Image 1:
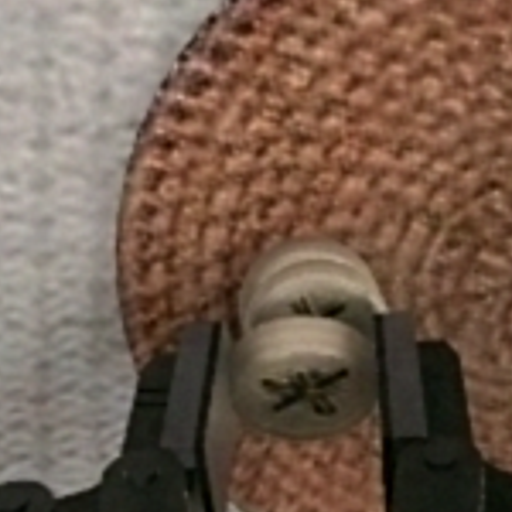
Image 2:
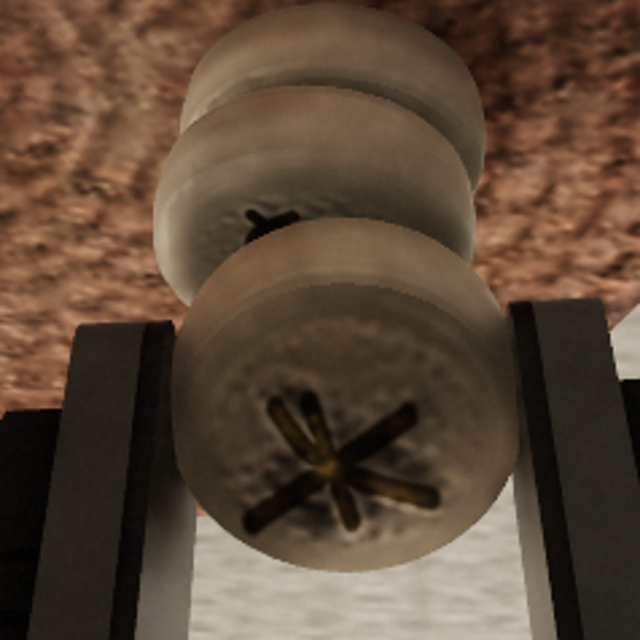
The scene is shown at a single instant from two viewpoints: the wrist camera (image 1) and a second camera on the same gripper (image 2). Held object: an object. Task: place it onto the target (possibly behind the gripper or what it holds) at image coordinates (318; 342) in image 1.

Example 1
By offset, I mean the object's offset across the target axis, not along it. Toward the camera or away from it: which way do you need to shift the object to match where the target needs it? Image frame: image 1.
Away
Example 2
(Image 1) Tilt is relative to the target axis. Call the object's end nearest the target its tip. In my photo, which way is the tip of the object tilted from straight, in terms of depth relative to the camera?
Toward the camera
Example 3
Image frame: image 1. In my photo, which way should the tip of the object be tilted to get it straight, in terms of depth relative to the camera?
Away from the camera
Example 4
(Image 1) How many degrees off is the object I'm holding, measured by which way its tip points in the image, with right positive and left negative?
3°
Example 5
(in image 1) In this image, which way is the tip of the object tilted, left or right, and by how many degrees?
Right, 3 degrees
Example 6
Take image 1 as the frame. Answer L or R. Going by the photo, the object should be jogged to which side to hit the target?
R
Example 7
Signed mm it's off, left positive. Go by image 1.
3.0 mm
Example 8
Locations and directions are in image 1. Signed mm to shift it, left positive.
-3.0 mm
